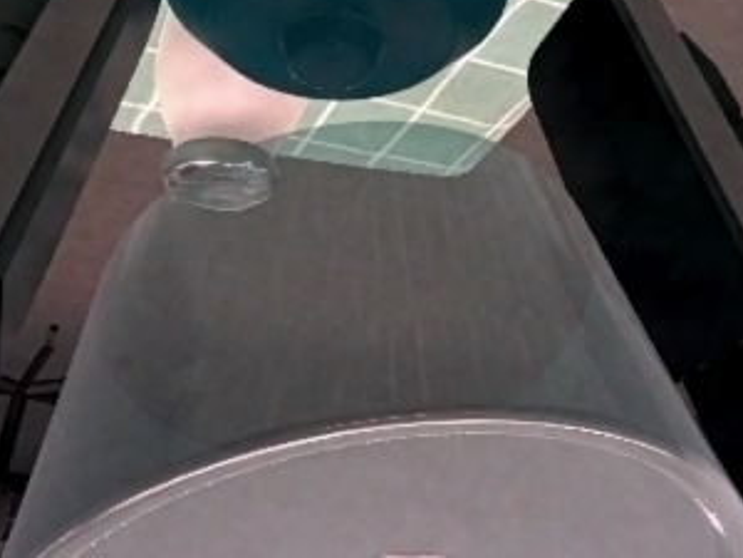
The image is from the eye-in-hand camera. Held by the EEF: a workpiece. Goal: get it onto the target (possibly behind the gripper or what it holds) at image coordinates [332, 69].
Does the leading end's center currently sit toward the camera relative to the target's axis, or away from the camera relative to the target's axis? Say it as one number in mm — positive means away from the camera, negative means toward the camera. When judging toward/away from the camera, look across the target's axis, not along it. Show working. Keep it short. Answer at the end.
Leading end at (353, 310), target at (332, 69)
Gap along the axis ≈ 24.7 mm
Pushed straight on, it lands at (361, 80)
Its miss has a component of 10.7 px away from the camera
Scale that way ≈ 4.61 px/mm
Offset = 10.7 / 4.61 = 2.3 mm
Final answer: 2.3
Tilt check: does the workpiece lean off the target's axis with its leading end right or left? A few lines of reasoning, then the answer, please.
Leading end at (353, 310)
10 mm back along its center line: (362, 417)
If it were straight, that would be at (349, 434)
The difference has a component of 11.8 px right
At about 11.53 px/mm, that's 11.8 / 11.53 = 1.0 mm
Its back end leans asin(1.0 / 10) = 6° that way, so its leading end points left
Final answer: left
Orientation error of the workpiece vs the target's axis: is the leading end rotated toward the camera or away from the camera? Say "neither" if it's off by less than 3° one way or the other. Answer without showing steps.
away
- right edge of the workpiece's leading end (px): (592, 292)
